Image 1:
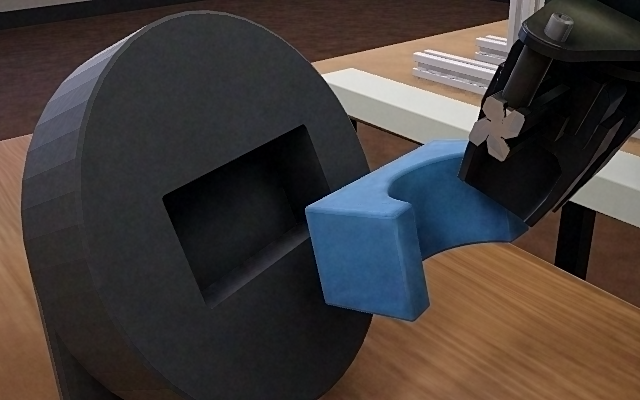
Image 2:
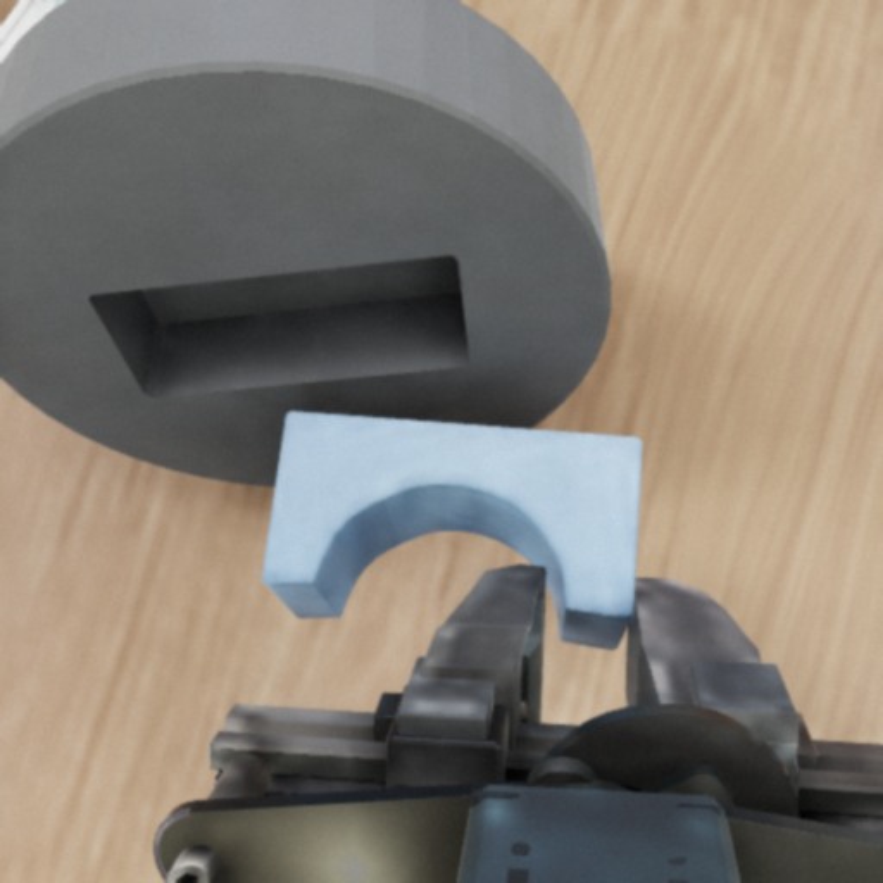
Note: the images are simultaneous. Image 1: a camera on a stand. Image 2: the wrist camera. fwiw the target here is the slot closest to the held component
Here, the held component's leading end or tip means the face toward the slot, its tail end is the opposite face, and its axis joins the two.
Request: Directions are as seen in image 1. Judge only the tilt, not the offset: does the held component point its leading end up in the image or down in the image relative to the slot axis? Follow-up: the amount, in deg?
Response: 12° up
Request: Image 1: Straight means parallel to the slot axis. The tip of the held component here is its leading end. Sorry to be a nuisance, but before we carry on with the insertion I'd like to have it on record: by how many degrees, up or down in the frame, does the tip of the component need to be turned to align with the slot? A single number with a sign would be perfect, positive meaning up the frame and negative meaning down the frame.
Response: -12°
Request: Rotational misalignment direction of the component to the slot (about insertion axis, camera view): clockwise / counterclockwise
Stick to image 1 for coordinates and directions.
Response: clockwise
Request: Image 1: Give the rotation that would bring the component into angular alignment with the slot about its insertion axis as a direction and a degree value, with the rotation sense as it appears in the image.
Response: anticlockwise 2 deg
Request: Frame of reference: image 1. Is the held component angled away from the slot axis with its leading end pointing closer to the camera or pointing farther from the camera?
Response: Farther
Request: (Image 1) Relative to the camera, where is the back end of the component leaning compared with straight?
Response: Toward the camera
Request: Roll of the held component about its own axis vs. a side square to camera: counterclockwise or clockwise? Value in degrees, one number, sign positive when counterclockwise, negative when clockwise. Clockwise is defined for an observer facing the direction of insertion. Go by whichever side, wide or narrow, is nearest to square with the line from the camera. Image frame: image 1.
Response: +24
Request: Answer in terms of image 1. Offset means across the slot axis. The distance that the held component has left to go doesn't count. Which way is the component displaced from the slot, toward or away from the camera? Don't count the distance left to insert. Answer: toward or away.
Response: away
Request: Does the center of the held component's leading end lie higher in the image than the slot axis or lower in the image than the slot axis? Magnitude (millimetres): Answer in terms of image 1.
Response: 10.8 mm lower
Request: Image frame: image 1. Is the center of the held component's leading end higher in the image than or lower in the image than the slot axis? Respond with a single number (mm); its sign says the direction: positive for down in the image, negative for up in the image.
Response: +10.8
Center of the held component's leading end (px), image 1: [382, 215]
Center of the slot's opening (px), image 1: [261, 207]
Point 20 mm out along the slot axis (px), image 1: [314, 193]
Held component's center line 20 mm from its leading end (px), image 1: [436, 219]
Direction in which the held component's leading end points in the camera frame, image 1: [-0.70, -0.03, 0.72]
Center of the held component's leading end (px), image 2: [464, 452]
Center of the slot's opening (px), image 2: [288, 332]
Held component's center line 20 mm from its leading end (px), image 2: [450, 557]
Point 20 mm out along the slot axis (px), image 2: [282, 425]
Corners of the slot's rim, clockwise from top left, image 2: [80, 296], [455, 254], [476, 365], [148, 398]
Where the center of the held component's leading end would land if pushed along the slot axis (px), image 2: [461, 376]
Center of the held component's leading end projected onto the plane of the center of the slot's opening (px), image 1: [339, 225]
